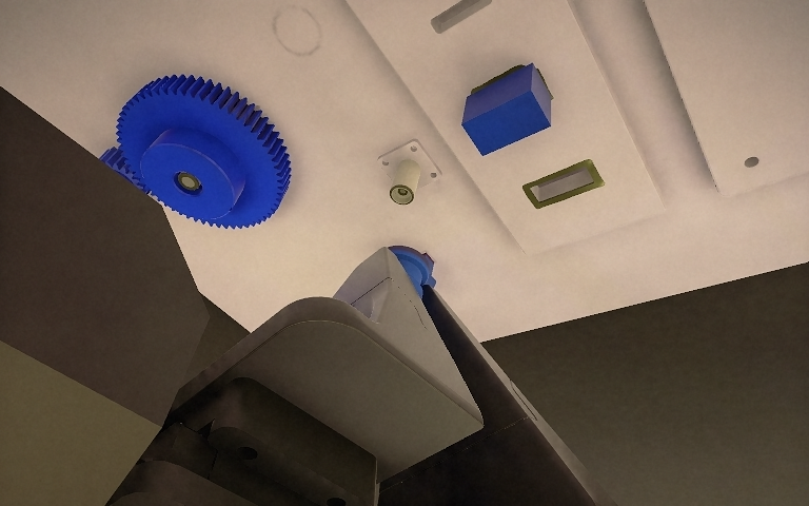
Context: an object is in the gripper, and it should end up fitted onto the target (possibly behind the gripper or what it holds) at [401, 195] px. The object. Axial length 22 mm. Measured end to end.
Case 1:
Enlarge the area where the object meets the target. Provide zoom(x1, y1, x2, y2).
zoom(330, 100, 530, 300)
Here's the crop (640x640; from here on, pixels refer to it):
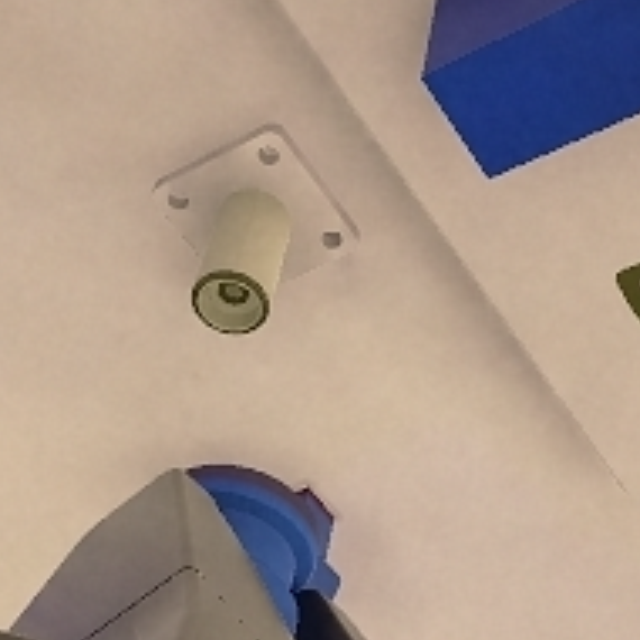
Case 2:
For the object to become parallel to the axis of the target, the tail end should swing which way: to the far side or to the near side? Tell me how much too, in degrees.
0°
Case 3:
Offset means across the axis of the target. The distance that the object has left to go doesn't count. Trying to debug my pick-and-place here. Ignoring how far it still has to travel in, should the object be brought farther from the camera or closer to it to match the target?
Farther
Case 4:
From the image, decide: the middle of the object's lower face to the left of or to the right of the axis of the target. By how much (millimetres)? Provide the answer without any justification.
6.0 mm right
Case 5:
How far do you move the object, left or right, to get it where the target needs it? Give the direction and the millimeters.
6.0 mm left
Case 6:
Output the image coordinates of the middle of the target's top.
(229, 305)
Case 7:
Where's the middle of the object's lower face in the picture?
(238, 520)
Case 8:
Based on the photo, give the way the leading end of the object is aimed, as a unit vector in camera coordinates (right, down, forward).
[0.19, -0.70, 0.68]
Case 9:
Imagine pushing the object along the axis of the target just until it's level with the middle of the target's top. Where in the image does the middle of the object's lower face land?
(308, 238)
